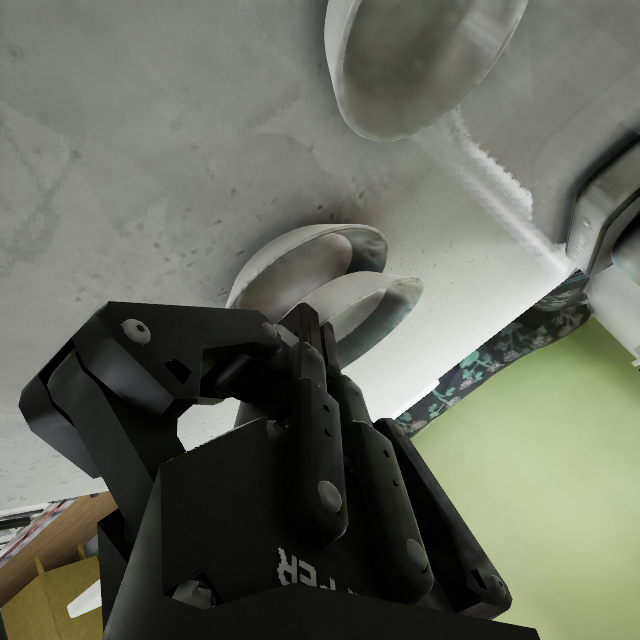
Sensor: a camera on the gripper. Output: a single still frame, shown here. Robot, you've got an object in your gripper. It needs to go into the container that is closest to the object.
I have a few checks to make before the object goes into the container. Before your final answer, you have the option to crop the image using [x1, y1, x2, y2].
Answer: [160, 160, 460, 460]
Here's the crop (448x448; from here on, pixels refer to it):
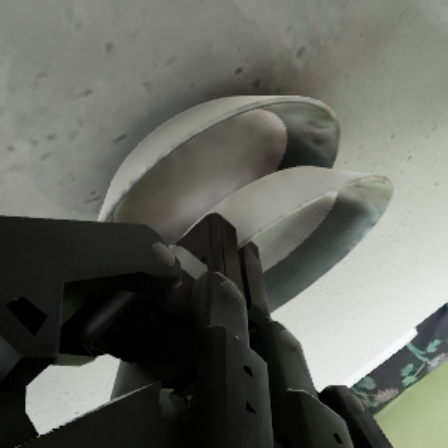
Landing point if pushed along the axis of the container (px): [228, 210]
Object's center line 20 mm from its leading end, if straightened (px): [273, 274]

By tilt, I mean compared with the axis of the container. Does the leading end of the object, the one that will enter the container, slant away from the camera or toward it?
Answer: toward

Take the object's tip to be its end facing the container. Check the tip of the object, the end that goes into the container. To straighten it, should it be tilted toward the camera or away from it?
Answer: Away from it
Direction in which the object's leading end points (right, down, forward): [-0.55, -0.78, 0.30]
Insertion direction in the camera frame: [-0.53, -0.75, 0.40]
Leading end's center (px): [238, 224]
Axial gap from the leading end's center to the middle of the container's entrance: 6.1 mm

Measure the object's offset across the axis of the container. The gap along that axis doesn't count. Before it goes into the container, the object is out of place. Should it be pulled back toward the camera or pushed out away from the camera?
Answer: Pulled back

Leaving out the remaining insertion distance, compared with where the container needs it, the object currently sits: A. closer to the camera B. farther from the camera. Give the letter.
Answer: B
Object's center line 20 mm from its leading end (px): [275, 275]
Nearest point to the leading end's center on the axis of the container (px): [232, 222]

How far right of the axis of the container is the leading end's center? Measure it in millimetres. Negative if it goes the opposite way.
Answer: 1.2
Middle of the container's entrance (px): [222, 208]

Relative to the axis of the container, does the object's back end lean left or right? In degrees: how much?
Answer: Right, 0.2 deg
